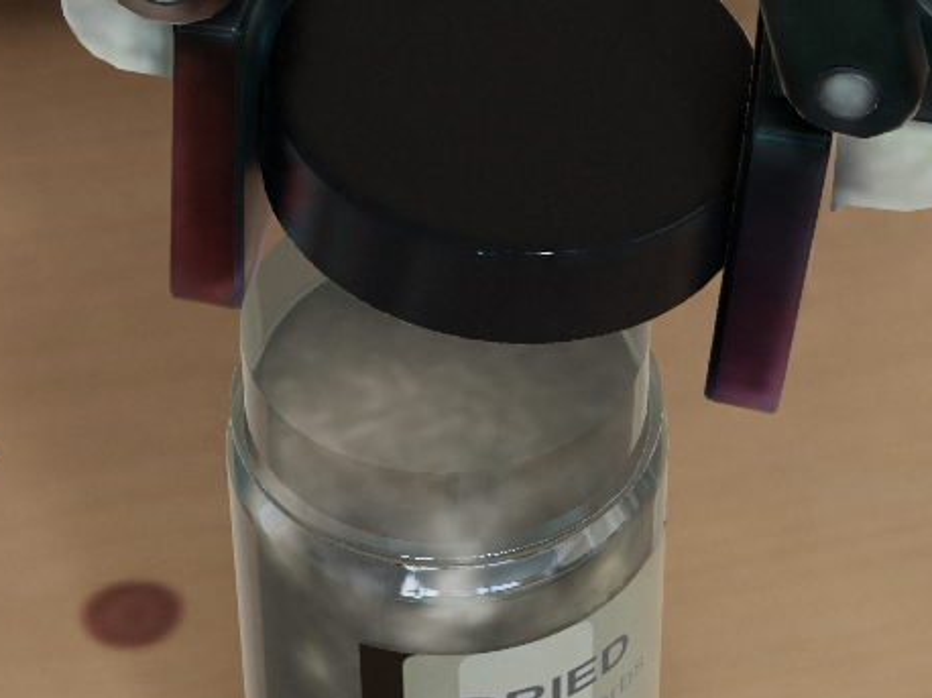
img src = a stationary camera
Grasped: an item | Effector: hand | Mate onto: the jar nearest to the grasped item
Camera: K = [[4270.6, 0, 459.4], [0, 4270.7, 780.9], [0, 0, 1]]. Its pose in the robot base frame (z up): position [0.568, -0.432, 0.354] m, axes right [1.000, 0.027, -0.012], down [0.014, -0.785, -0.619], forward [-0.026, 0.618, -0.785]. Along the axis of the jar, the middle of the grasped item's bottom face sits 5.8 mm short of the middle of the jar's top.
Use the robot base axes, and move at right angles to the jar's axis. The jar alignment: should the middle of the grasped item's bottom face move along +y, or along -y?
-y
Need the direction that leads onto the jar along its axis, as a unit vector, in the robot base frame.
[0.00, 0.00, -1.00]
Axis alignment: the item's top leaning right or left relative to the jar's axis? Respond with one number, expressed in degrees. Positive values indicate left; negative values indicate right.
-5
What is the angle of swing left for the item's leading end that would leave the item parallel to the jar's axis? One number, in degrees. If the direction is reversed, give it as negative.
-5
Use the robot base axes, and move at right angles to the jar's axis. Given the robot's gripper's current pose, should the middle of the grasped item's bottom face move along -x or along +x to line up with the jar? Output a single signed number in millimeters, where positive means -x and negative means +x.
+5.2
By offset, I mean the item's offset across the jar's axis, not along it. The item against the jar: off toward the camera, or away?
away
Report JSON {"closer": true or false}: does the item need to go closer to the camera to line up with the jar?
{"closer": true}
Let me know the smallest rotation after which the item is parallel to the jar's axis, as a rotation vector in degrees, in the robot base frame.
[0, -5, 0]
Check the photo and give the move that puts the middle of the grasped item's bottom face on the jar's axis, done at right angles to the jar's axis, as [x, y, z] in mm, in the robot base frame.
[-5.2, -13.1, 0.0]
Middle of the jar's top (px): (444, 321)
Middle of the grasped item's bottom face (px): (507, 167)
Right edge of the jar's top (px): (651, 318)
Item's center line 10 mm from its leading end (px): (517, 82)
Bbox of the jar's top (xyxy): [239, 178, 648, 472]
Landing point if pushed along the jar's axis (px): (507, 215)
